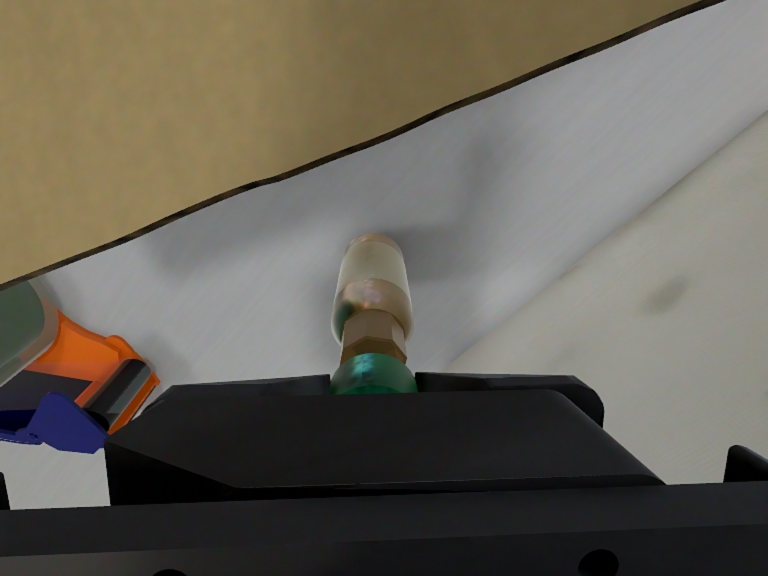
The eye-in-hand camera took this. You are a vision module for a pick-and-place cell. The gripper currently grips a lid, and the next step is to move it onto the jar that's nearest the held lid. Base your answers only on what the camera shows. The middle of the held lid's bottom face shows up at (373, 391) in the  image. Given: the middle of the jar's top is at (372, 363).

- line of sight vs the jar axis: 38 degrees
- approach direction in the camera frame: [-0.04, -0.45, 0.89]
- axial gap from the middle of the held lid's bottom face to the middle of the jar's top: 0.0115 m
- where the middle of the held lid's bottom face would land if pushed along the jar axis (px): (373, 371)

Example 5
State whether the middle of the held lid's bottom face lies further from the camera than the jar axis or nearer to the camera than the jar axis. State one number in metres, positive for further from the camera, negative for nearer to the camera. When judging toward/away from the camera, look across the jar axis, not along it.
+0.0036

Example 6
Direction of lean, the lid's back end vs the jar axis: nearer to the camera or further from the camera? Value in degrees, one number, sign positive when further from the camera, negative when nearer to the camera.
-10

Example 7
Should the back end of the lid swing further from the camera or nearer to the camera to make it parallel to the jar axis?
further
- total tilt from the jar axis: 10 degrees
